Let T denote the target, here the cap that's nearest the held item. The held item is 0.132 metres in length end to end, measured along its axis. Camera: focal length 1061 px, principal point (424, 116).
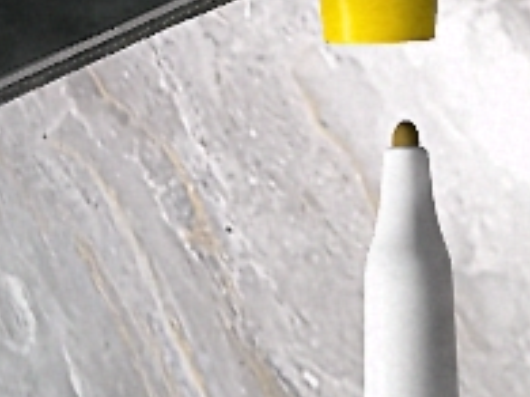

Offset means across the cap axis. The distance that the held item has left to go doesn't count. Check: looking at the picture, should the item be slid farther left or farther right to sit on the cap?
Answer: Farther left
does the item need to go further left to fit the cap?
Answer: yes
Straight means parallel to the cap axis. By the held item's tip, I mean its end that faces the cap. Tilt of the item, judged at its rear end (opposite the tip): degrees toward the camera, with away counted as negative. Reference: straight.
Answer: 16°
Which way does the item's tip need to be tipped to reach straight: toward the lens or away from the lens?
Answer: Toward the lens, by 16°.
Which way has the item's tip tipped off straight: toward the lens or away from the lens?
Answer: Away from the lens, by 16°.
